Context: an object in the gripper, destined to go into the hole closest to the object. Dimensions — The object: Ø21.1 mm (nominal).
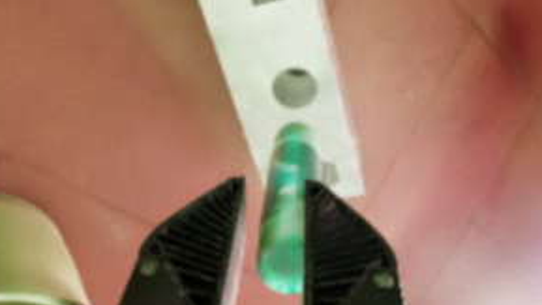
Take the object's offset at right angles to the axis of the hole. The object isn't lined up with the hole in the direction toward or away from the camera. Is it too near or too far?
Too far

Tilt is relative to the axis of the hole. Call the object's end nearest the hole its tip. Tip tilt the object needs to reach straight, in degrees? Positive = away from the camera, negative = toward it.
-7.6°

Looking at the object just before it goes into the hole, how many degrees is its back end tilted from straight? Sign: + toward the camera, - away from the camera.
+7.6°

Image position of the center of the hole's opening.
[294, 88]

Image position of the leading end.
[296, 141]

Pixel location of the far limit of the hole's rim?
[292, 108]

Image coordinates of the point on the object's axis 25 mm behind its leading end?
[295, 166]

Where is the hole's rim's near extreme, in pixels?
[296, 67]

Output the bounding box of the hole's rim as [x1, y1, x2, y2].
[272, 67, 317, 108]

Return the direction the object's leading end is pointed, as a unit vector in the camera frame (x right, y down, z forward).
[0.06, -0.33, 0.94]

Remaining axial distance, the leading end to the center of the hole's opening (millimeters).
28.4 mm

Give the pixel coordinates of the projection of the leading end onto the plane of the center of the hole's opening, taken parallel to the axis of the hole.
[299, 112]

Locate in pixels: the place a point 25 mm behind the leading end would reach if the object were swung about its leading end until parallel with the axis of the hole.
[293, 173]

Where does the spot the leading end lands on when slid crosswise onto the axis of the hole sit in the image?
[291, 116]
